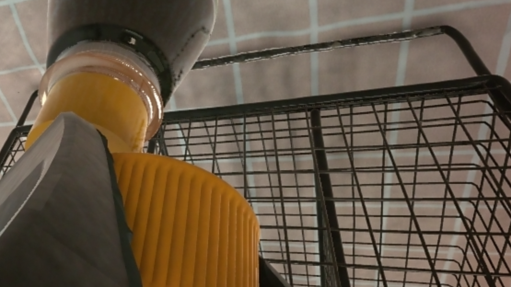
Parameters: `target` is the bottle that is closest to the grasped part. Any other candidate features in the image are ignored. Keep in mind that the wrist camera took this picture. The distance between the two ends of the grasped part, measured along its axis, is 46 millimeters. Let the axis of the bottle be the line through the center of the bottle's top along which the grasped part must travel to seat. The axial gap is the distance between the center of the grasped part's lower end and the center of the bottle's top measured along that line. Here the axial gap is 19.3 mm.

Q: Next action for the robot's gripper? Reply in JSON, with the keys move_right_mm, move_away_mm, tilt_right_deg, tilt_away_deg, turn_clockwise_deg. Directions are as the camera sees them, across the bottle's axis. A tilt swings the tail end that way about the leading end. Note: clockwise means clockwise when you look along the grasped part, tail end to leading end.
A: {"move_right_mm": -14.4, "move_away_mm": 14.3, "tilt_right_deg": 0, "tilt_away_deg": -1, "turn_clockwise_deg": 0}
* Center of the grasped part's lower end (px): (148, 219)
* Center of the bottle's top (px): (80, 162)
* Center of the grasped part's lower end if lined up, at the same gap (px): (54, 240)
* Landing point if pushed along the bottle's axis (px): (161, 133)
